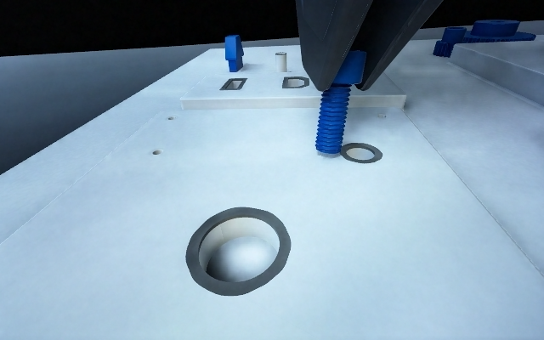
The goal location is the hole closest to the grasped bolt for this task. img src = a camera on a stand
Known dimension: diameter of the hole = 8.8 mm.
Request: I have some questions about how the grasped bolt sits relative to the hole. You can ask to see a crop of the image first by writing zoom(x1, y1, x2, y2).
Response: zoom(230, 70, 390, 230)
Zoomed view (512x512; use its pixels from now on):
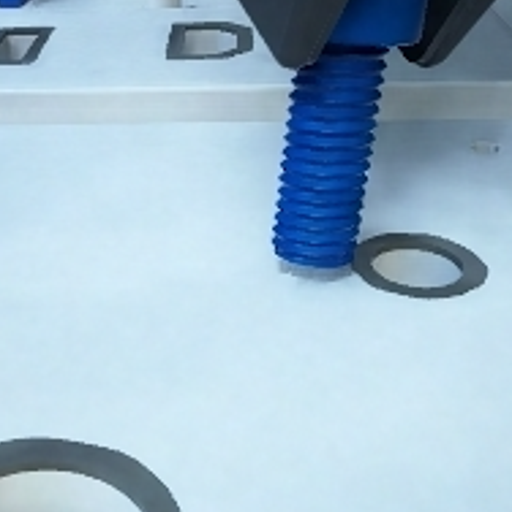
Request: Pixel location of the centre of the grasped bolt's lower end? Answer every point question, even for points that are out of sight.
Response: (312, 252)
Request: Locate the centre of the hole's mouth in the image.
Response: (416, 263)
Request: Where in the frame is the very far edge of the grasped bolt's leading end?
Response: (315, 240)
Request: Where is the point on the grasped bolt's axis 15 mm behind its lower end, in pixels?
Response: (334, 98)
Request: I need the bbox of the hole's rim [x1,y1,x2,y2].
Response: [371, 241, 463, 287]
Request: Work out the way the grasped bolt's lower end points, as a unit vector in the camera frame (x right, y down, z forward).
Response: [-0.04, 0.91, 0.41]
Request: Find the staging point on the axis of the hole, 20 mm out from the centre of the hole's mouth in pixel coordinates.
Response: (452, 64)
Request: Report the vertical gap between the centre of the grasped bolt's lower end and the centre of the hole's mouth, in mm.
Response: 2
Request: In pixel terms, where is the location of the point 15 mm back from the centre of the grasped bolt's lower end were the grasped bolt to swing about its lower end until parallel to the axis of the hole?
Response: (324, 106)
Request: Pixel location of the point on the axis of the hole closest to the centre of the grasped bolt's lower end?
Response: (419, 248)
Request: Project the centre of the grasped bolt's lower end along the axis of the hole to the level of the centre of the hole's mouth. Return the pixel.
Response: (310, 267)
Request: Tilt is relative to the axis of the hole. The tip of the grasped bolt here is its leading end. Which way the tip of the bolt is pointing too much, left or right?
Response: It points too much to the left.
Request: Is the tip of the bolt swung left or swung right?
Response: It's swung left.
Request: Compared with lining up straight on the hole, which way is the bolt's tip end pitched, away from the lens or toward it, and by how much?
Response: Toward the lens, 12°
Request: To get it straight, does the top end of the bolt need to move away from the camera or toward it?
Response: Toward
